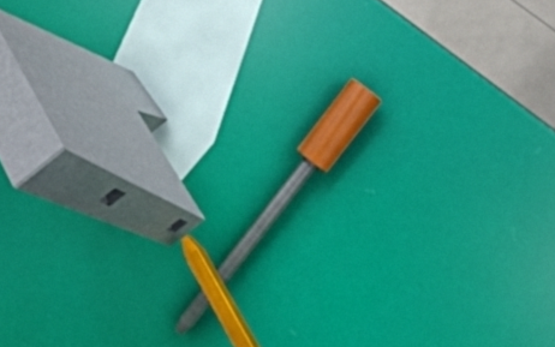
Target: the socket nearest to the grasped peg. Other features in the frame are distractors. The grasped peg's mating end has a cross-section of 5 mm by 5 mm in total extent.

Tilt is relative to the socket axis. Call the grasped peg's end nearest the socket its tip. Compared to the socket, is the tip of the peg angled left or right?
Right.

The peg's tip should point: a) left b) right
a

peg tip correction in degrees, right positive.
-2

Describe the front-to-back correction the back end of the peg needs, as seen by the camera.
Leaning toward the camera

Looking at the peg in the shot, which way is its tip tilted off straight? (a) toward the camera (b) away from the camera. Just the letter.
a

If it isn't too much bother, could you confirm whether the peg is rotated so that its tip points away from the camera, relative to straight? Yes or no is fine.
No
